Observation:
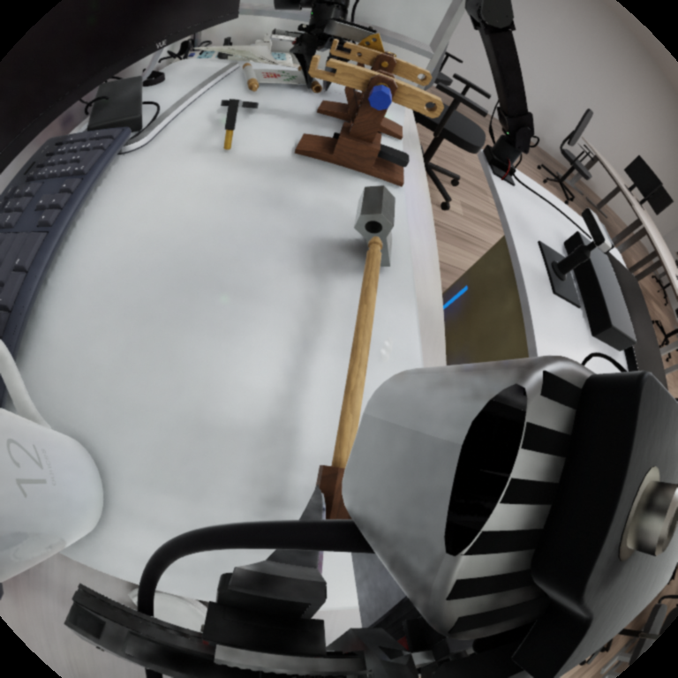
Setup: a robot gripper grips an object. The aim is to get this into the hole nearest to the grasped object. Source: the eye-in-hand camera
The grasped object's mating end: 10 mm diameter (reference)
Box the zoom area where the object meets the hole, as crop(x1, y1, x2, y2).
crop(340, 160, 440, 260)
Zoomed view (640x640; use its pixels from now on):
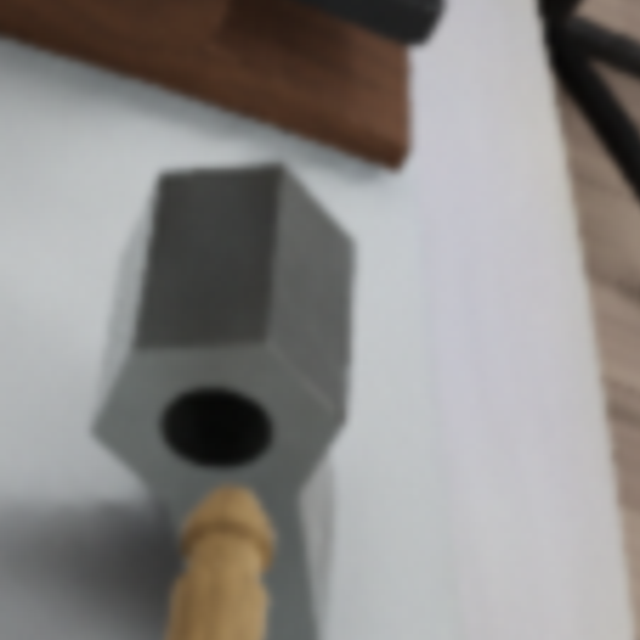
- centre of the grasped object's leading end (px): x=232, y=503
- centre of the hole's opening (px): x=216, y=429
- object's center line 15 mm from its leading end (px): x=219, y=599
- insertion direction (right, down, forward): [0.15, -0.90, 0.42]
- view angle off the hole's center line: 43.2 degrees
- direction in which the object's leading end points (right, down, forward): [0.17, -0.88, 0.44]

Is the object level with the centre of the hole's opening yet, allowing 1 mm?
no
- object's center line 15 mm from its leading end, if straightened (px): x=221, y=601
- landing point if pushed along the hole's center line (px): x=238, y=447

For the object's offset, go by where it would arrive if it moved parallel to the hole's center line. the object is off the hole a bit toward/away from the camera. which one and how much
away, 2.5 mm

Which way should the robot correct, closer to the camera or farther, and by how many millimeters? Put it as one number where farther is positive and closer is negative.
-2.5 mm

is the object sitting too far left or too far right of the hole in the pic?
too far right

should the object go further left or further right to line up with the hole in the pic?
further left
